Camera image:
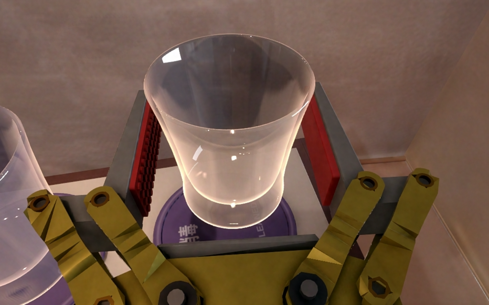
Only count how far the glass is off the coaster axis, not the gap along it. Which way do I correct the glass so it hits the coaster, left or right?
left
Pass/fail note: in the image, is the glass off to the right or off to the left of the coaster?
Off to the right
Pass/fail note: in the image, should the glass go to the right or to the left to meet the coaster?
To the left
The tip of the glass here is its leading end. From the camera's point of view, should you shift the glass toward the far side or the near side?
The near side
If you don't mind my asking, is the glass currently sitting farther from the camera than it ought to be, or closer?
farther
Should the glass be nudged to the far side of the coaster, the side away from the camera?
No
